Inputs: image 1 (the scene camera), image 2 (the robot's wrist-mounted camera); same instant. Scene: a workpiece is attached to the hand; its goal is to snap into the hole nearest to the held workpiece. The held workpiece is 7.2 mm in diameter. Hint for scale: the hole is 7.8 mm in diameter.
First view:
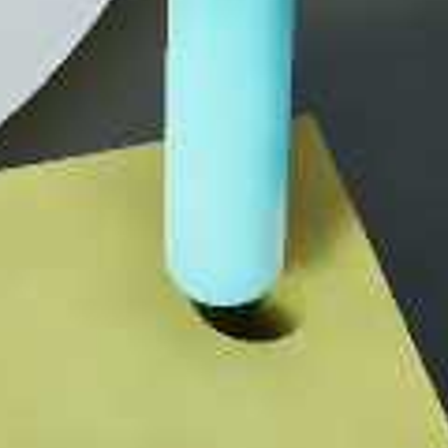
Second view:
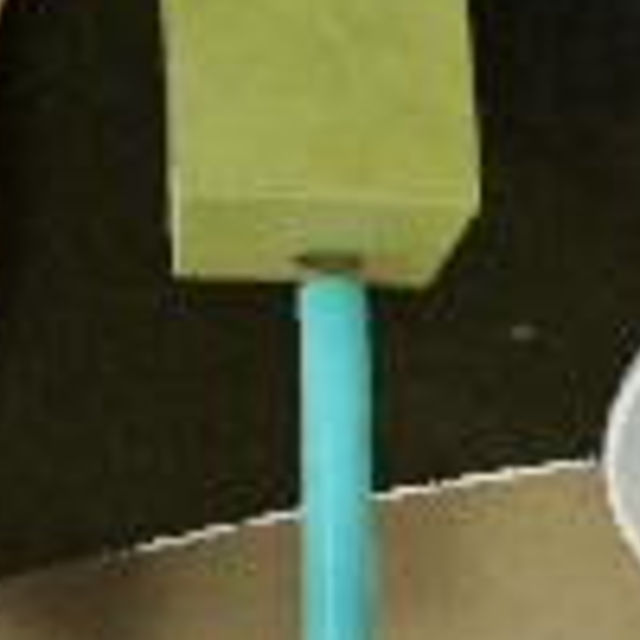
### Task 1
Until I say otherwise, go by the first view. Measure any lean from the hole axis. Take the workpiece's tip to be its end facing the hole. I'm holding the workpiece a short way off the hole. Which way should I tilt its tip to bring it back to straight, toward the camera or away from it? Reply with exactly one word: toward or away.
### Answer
toward
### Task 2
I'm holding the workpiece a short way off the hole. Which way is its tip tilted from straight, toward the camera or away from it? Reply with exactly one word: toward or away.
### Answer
away
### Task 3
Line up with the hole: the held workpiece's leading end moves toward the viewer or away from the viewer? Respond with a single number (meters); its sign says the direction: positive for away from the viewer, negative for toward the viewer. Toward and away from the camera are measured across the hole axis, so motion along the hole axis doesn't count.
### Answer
0.001
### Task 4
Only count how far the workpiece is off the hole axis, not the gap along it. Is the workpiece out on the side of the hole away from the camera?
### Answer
No
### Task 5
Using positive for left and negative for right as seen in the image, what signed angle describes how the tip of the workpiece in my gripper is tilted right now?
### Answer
-7°
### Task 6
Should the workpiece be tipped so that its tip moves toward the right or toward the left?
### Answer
Its tip should move toward the left.
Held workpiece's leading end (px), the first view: [223, 263]
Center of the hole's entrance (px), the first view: [250, 291]
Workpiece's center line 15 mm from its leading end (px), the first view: [227, 123]
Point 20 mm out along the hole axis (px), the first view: [304, 88]
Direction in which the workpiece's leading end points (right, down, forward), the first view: [-0.03, 0.52, 0.85]
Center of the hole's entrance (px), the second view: [329, 260]
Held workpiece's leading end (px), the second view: [331, 285]
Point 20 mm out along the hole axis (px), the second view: [334, 425]
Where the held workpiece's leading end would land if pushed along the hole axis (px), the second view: [330, 254]
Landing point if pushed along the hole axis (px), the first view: [214, 300]
